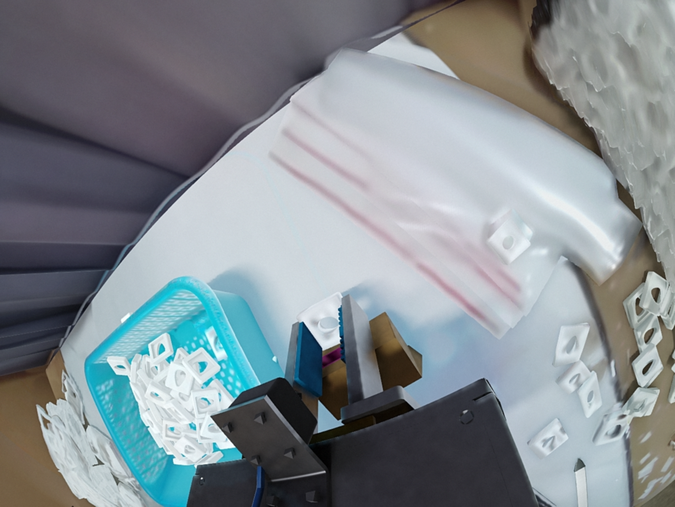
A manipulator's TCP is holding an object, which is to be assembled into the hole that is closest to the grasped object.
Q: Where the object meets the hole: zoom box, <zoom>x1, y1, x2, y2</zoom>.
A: <zoom>300, 270, 410, 380</zoom>
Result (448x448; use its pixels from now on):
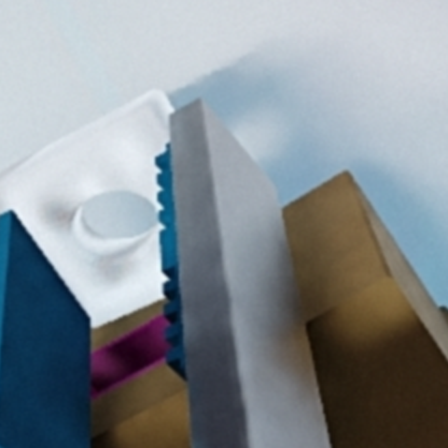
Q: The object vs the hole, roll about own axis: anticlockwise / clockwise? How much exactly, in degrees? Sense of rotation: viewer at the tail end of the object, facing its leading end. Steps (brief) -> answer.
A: Across its leading end, its midline runs from (95, 320) to (249, 252)
Matched to the hole, that would run from (91, 331) to (250, 242)
So it's rolled about 14° clockwise
Answer: 14° clockwise
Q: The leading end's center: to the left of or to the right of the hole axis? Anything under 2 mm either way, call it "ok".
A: Right
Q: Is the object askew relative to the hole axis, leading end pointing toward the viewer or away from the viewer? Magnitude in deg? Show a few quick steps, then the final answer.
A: Leading end at (169, 288)
20 mm back along its center line: (100, 189)
If it were straight, that would be at (99, 193)
The difference has a component of 2.8 px away from the viewer
At about 2.04 px/mm, that's 2.8 / 2.04 = 1.4 mm
Its tail end leans asin(1.4 / 20) = 4° that way, so its leading end points toward the viewer
Answer: 4° toward
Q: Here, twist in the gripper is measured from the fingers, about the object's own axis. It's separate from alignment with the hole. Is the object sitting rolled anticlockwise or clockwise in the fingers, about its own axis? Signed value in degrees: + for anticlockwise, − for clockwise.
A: -5
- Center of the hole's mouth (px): (170, 333)
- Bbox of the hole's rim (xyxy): [71, 258, 274, 406]
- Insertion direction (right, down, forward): [0.55, 0.82, 0.17]
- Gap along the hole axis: 6.3 mm
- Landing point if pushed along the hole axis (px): (191, 316)
